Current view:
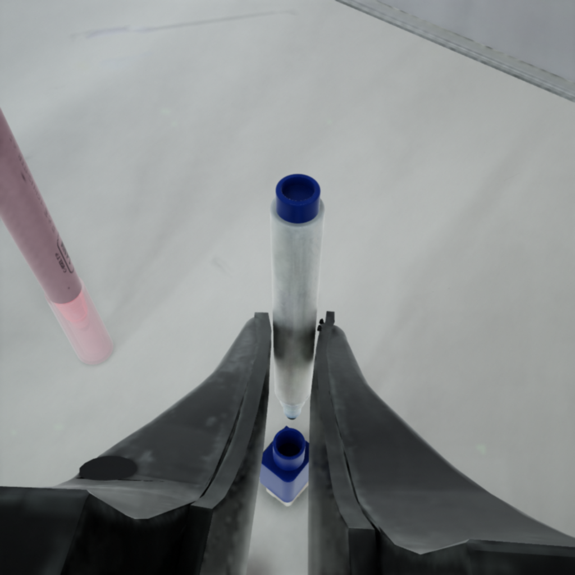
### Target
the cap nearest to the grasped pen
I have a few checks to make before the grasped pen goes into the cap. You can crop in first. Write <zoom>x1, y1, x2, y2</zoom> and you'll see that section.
<zoom>200, 350, 340, 490</zoom>
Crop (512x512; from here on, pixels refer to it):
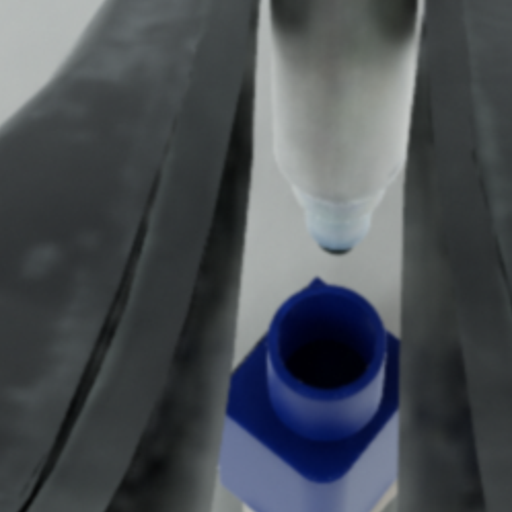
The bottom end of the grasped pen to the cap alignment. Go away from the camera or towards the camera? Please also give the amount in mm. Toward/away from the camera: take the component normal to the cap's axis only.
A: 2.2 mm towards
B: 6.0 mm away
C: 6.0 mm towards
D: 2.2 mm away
C
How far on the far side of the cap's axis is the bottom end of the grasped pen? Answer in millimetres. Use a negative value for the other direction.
6.0
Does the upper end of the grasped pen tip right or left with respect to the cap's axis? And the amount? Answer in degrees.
0.3 degrees left
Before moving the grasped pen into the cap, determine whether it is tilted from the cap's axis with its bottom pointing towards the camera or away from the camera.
towards
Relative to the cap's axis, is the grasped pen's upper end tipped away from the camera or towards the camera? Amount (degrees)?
3.8 degrees away
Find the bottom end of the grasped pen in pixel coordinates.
x=337, y=241
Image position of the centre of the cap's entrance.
x=326, y=340
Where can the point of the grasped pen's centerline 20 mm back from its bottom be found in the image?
x=340, y=113
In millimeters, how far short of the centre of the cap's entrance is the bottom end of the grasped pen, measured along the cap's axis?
4.6 mm
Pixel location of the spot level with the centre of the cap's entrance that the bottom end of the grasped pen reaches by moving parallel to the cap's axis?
x=336, y=264
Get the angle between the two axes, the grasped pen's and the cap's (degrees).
3.8
